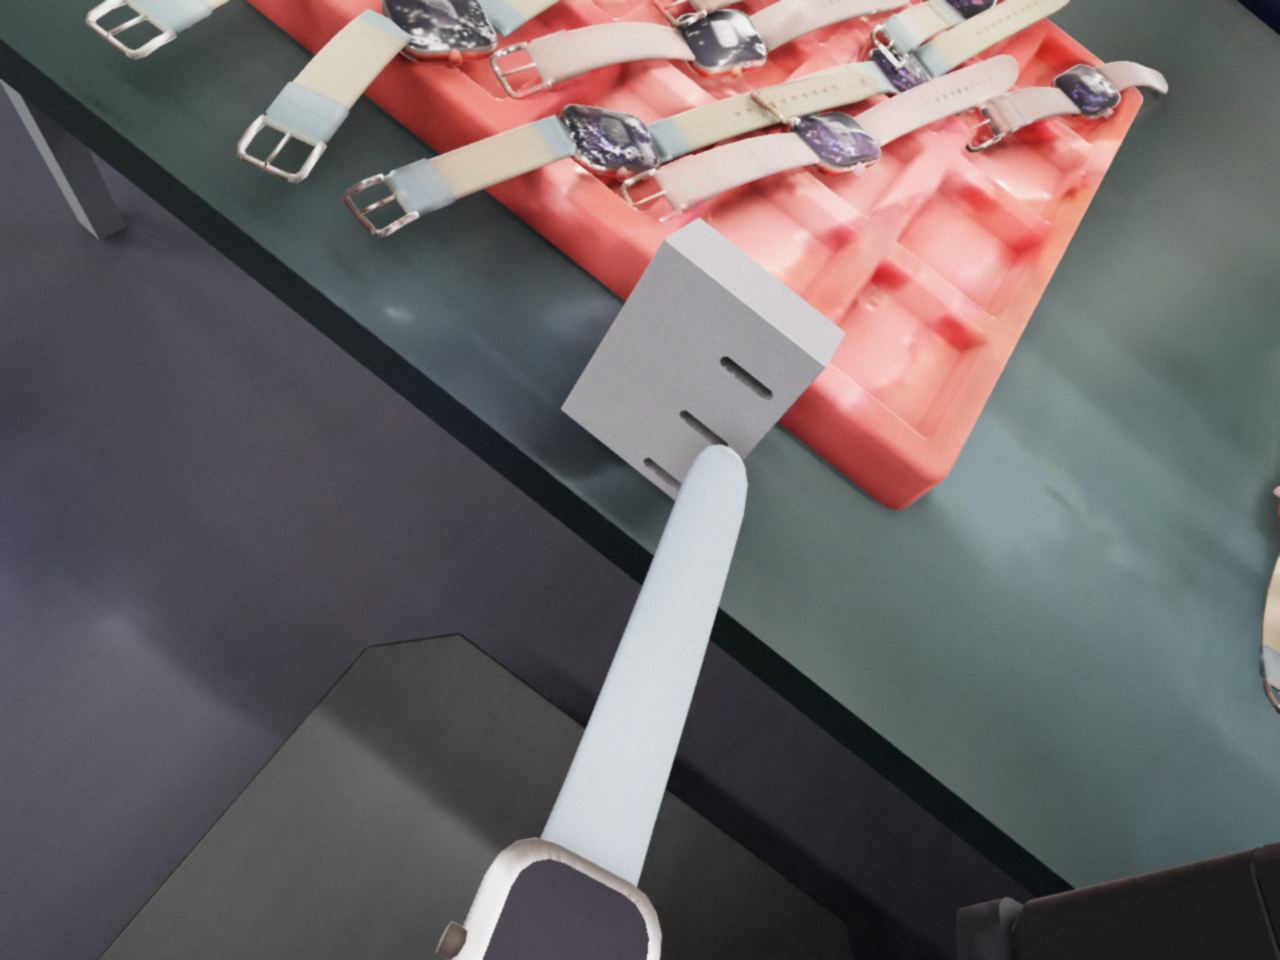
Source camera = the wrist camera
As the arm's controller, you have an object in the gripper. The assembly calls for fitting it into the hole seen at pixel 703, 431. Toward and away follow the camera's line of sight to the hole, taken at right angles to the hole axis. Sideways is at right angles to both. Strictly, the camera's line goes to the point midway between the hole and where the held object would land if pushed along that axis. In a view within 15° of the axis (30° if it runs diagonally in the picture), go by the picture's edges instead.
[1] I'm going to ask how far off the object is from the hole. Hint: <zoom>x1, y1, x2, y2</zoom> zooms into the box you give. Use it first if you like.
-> <zoom>590, 350, 850, 610</zoom>
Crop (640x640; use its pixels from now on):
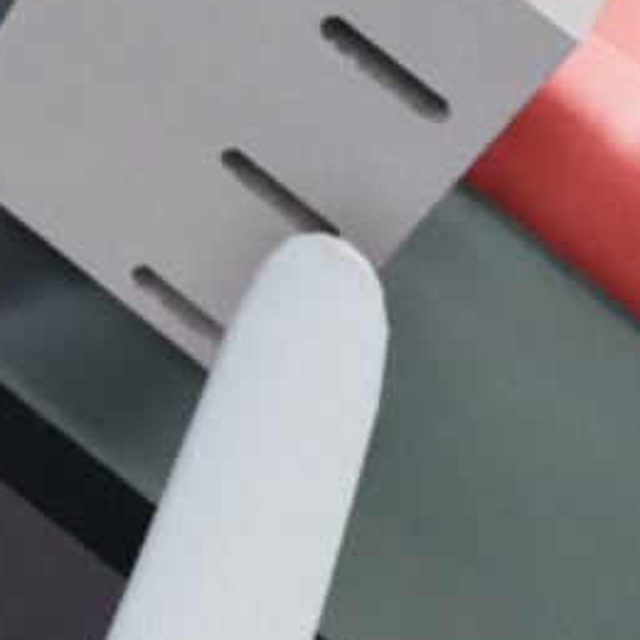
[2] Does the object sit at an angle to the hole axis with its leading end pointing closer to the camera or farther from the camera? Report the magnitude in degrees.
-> closer, 4.6 deg
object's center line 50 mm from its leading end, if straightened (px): (200, 454)
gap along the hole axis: 0.5 cm
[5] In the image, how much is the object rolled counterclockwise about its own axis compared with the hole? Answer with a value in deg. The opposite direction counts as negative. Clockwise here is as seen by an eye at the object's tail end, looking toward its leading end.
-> 0.8
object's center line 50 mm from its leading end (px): (253, 519)
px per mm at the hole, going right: 7.5
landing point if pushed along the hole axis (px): (354, 228)
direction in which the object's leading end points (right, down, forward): [0.28, -0.62, 0.73]
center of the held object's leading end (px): (341, 247)
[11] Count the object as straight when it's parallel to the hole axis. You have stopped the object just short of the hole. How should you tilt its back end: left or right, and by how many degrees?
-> Left, 10.3°
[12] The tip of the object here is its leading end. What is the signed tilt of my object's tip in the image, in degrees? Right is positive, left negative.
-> -10.3°
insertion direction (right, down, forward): [0.40, -0.48, 0.78]
